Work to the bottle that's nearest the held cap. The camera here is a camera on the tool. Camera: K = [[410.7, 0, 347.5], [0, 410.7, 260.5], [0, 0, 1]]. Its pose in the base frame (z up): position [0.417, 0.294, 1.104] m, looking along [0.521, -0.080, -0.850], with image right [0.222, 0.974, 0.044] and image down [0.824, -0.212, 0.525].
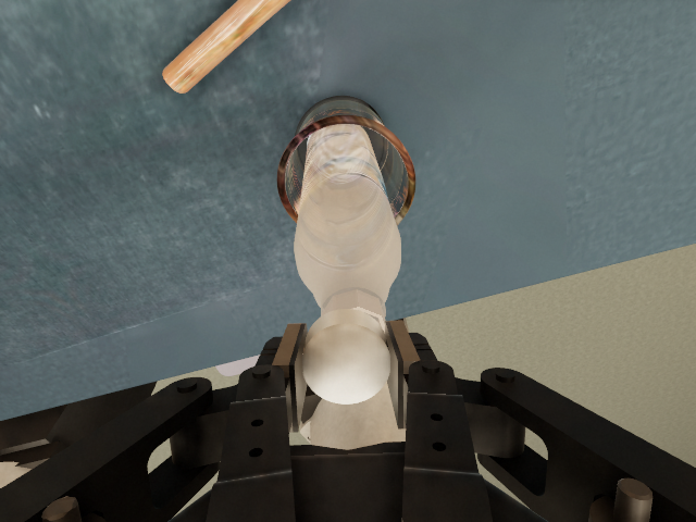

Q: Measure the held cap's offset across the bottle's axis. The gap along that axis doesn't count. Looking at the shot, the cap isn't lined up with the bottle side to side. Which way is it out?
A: Left
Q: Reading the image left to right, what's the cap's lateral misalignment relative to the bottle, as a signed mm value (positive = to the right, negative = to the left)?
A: -3.7 mm
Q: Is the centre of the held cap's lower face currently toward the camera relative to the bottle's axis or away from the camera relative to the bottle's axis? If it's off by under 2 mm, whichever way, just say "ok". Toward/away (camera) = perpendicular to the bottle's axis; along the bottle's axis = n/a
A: away
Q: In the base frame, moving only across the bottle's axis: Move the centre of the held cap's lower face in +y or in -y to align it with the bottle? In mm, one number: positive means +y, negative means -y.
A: 4.0
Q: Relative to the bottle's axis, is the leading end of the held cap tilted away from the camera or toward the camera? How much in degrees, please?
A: away, 17°
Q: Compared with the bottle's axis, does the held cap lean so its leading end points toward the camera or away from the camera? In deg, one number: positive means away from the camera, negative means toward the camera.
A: 17
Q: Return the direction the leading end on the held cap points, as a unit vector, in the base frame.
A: [0.29, -0.04, -0.96]
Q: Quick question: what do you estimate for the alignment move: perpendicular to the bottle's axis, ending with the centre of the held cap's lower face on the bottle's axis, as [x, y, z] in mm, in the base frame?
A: [-1.8, 4.0, 0.0]
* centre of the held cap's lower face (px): (346, 347)
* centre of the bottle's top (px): (355, 333)
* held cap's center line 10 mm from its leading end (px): (346, 360)
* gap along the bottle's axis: 4.4 mm
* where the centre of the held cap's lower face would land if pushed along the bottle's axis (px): (345, 339)
